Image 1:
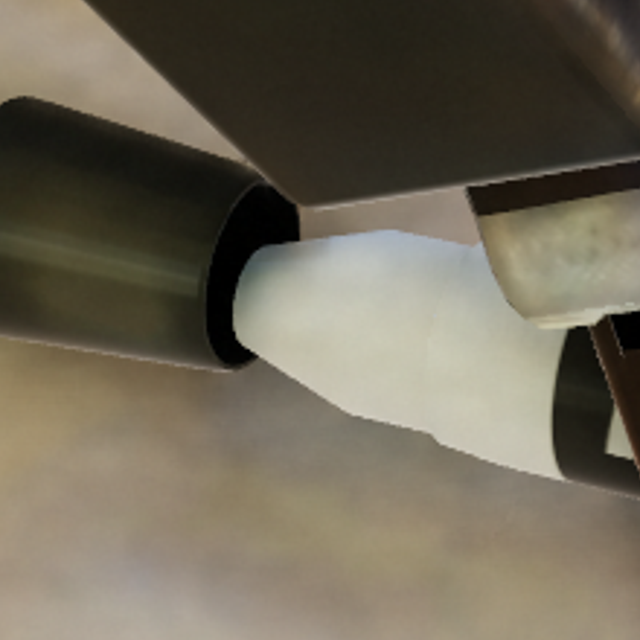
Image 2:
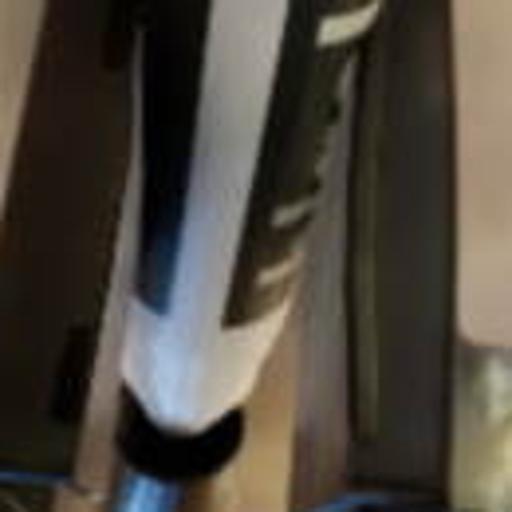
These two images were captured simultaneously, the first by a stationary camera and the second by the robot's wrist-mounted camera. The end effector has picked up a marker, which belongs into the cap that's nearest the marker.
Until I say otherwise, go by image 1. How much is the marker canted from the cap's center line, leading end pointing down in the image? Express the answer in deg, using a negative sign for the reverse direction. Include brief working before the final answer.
Leading end at (258, 296)
20 mm back along its center line: (492, 348)
If it were straight, that would be at (491, 352)
The difference has a component of 4.2 px up in the image
At about 13.35 px/mm, that's 4.2 / 13.35 = 0.3 mm
Its rear end leans asin(0.3 / 20) = 1° that way, so its leading end points down in the image
So: 1
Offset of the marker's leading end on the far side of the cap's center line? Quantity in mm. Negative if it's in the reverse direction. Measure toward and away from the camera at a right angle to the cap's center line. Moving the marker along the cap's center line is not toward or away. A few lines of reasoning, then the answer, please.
Image 1: leading end at (258, 296), cap at (252, 273)
Image 2: leading end at (181, 404), cap at (178, 420)
Let g be the gap along the axis, d the offset away from image 1's camera, and s the offset downward in image 1
s ≈ 1.6 mm
In image 1 it looks 0.8 mm out along the axis: 0.9 g + 0.44 d = 0.8
In image 2 it looks 0.0 mm across the axis (right is positive): -0.88 d + 0.47 s = 0.0
Solving: g = 0.5 mm, d = 0.9 mm
So: 0.9
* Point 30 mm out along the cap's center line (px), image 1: (608, 357)
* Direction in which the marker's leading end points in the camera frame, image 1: [-0.91, -0.18, 0.37]
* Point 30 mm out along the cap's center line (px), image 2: (210, 258)
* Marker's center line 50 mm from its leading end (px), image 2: (239, 74)
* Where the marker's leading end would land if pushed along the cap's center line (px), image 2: (181, 407)
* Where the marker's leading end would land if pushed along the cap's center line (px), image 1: (252, 295)
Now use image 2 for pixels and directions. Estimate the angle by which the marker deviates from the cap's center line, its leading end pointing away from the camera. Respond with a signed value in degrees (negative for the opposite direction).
1
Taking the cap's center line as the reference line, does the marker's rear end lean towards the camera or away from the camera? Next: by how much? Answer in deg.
Towards, 1°
